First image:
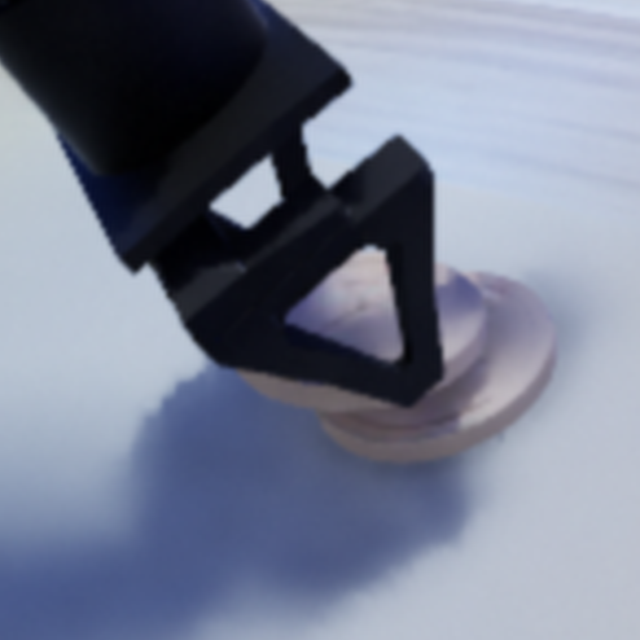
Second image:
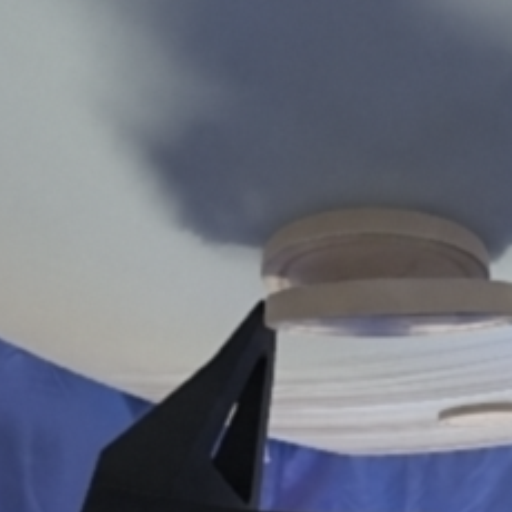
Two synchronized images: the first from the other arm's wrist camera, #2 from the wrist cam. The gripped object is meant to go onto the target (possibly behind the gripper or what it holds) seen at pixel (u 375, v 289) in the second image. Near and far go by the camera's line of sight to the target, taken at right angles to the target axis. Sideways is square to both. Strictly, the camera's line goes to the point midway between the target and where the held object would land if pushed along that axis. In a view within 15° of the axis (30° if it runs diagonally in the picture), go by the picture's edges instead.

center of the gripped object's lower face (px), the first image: [358, 337]
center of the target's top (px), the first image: [429, 350]
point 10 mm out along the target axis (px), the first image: [421, 325]
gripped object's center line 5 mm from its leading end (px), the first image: [357, 323]
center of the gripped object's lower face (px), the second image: [397, 300]
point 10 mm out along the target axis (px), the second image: [374, 316]
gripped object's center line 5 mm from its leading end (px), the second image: [397, 316]
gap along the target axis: 11.7 mm
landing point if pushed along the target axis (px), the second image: [397, 266]
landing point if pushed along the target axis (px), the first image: [368, 365]
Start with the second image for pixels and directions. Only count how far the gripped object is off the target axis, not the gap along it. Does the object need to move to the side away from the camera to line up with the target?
Yes
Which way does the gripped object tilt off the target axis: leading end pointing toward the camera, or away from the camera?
toward
